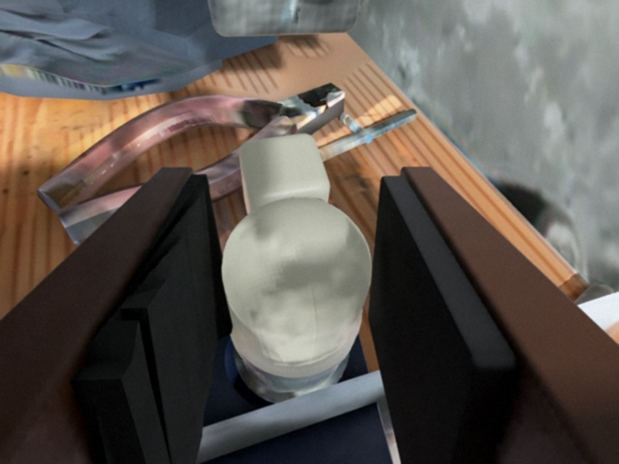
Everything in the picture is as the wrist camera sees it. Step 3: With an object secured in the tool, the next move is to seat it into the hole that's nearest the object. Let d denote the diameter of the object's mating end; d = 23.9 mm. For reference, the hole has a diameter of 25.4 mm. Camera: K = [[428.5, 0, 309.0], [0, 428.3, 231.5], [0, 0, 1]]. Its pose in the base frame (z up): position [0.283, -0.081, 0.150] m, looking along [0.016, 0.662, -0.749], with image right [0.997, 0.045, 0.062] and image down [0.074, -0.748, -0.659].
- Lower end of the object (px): [291, 345]
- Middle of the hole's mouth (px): [281, 353]
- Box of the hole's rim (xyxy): [224, 305, 337, 411]
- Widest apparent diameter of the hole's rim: 113 px
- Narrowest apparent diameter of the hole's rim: 106 px
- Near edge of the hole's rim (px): [278, 411]
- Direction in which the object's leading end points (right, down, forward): [-0.06, 0.53, 0.84]
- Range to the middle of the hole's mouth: 10.1 cm
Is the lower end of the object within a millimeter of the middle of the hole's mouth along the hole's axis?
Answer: No
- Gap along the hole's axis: 7.5 mm
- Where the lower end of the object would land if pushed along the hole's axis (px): [290, 360]
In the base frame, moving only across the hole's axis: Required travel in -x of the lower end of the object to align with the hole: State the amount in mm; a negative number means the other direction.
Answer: +2.1
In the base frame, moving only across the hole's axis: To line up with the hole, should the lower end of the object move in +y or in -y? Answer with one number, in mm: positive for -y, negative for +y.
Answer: -1.5
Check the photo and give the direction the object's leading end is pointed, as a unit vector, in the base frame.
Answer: [0.00, 0.16, -0.99]
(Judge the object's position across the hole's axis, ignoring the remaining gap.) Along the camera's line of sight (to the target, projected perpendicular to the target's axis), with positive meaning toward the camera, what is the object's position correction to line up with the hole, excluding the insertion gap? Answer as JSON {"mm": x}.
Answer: {"mm": -1.6}
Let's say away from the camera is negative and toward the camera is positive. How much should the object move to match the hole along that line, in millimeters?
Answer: -1.6 mm
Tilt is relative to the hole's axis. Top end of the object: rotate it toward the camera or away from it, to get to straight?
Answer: Away
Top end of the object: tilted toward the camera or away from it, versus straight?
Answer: Toward
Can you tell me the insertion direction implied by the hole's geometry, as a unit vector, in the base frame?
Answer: [0.00, 0.00, -1.00]
